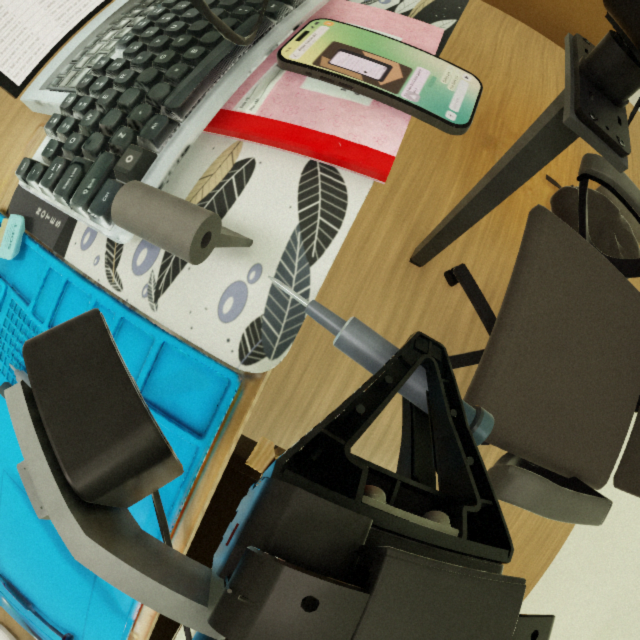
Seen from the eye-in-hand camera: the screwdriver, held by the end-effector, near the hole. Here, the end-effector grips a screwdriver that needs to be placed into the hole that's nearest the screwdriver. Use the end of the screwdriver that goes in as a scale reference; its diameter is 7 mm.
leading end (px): [268, 276]
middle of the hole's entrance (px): [206, 239]
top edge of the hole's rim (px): [210, 231]
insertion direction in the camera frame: [-0.89, -0.45, 0.03]
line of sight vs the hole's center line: 64°
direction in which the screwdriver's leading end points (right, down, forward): [-0.80, -0.58, 0.13]
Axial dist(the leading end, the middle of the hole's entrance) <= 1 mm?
no
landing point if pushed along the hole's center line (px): [206, 246]
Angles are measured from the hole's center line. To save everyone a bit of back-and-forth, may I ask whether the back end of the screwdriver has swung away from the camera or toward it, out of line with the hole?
Toward
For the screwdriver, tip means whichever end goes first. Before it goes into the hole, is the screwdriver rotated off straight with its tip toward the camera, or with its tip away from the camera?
It's rotated with its tip away from the camera.
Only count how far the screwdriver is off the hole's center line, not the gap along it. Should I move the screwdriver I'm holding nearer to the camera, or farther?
I should move it nearer.
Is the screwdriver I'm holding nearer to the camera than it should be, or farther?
It's farther than it should be.
